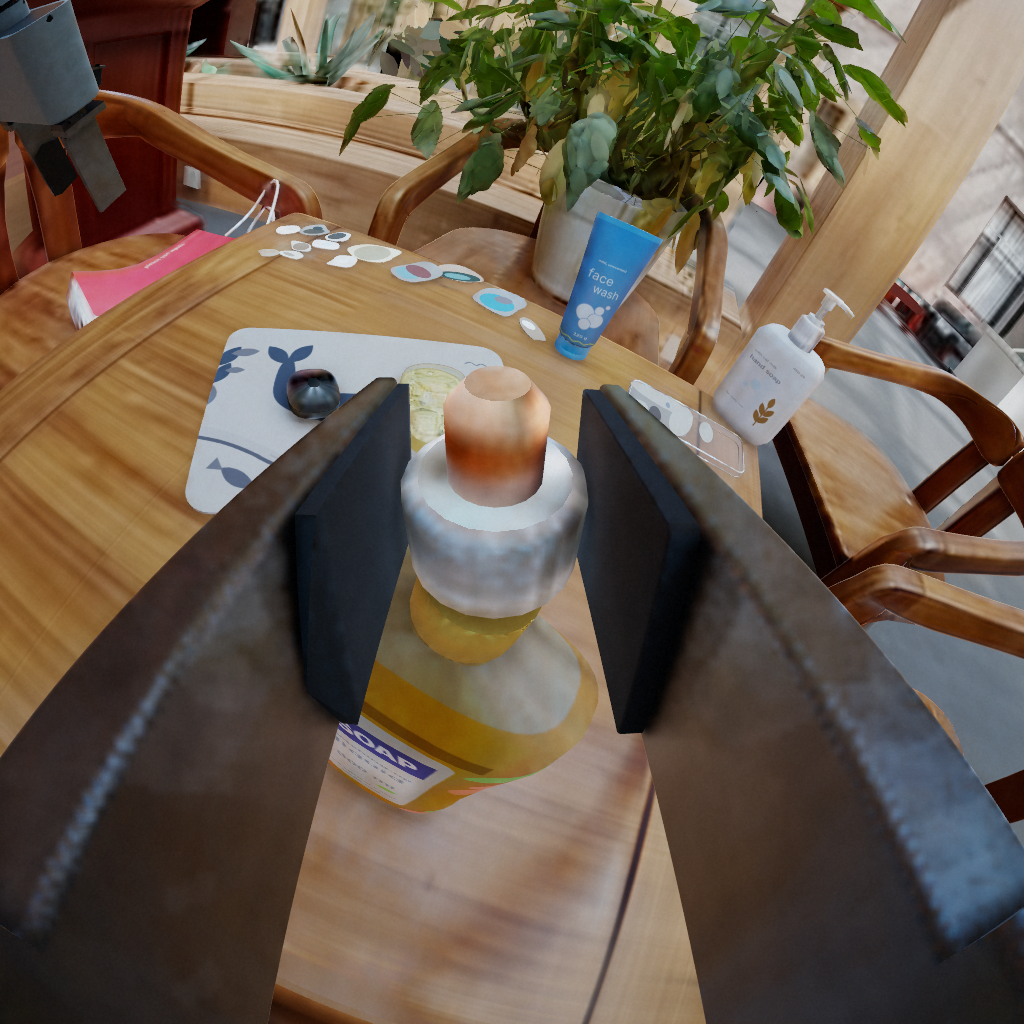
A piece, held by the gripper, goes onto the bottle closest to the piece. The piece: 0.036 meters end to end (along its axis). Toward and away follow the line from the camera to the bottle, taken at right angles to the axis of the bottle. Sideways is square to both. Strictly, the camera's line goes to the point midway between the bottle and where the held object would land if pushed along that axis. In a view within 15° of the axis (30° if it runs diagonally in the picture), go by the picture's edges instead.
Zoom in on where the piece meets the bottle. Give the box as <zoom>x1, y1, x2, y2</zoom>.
<zoom>320, 300, 730, 710</zoom>
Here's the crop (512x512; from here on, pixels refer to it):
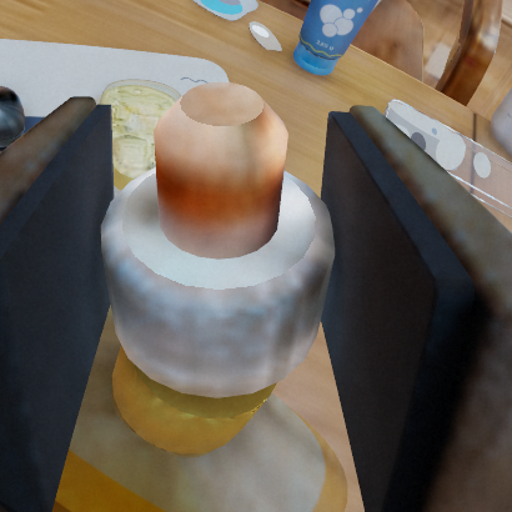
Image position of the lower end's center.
(216, 309)
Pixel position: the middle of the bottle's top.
(206, 344)
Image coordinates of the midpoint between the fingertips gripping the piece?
(219, 197)
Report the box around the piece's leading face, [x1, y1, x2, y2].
[115, 237, 318, 397]
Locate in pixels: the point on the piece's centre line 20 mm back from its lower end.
(219, 210)
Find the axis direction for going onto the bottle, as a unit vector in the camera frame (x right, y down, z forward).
[-0.31, 0.59, 0.75]
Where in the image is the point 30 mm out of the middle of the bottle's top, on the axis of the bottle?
(274, 219)
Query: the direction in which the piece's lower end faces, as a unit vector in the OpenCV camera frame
[-0.04, 0.68, 0.73]
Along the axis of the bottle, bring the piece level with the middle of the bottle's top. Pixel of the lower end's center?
(207, 327)
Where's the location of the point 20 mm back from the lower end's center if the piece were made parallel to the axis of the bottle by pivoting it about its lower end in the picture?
(261, 224)
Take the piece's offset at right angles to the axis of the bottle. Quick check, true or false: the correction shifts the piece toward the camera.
True
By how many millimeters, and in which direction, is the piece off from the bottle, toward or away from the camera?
3 mm away from the camera
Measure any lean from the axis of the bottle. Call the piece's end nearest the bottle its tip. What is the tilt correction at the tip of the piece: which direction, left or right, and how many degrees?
Left, 16.2°
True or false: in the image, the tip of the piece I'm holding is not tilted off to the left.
True
